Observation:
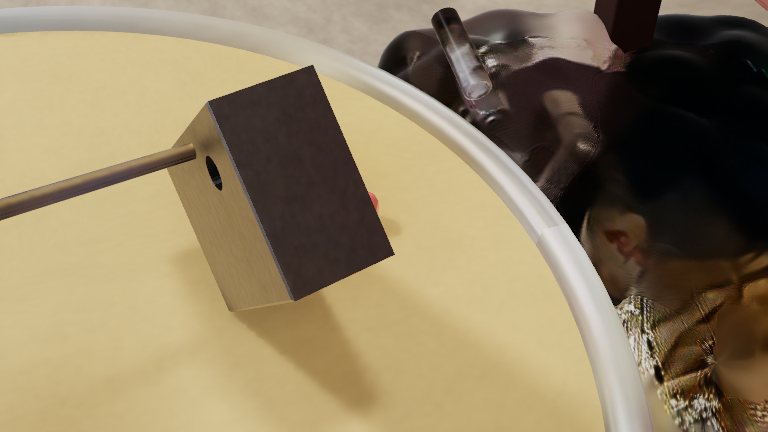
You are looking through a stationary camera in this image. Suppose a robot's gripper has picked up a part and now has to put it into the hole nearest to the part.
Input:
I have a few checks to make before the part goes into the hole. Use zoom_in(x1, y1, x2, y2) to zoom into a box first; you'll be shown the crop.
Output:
zoom_in(80, 70, 260, 250)
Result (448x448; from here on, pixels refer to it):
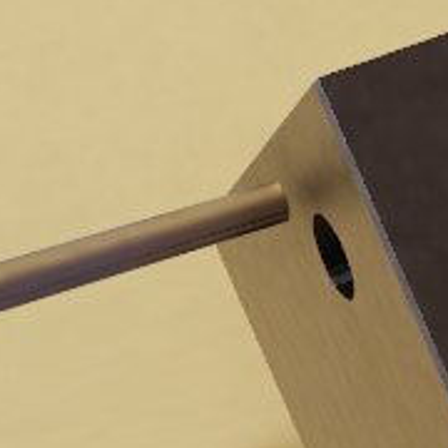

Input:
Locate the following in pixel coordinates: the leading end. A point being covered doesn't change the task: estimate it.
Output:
(280, 201)

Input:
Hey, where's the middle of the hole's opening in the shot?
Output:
(333, 256)

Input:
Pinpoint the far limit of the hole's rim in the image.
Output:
(322, 260)

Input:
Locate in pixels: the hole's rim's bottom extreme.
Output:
(350, 300)

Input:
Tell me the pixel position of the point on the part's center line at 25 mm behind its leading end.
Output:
(19, 281)

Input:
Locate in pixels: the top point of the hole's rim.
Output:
(315, 213)

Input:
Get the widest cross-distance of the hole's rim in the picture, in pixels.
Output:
94 px

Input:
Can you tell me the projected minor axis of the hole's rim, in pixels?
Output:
24 px

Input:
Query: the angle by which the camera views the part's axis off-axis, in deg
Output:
72.6°

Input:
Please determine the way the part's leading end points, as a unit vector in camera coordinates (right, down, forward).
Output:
[0.83, -0.32, 0.46]

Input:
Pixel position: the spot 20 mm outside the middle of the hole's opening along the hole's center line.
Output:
(128, 335)

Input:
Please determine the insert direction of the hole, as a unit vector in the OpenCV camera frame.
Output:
[0.83, -0.37, 0.41]

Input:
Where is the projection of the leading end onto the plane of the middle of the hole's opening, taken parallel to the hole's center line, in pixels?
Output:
(295, 195)

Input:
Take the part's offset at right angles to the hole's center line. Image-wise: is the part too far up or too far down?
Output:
Too far up

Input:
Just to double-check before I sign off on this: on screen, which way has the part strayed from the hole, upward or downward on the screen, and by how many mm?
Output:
Upward, 6.6 mm

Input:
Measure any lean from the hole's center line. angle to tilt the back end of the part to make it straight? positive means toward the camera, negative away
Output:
-3.3°

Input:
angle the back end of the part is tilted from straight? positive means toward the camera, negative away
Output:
+3.3°

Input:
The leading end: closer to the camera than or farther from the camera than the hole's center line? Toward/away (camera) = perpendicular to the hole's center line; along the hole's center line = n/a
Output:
farther

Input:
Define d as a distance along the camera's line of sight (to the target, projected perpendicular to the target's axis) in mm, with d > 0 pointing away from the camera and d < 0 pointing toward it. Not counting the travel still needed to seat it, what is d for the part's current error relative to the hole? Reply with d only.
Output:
4.3

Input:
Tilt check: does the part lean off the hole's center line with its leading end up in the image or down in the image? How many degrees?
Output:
down, 3.2°

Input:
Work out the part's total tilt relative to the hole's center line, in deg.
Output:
4.6°
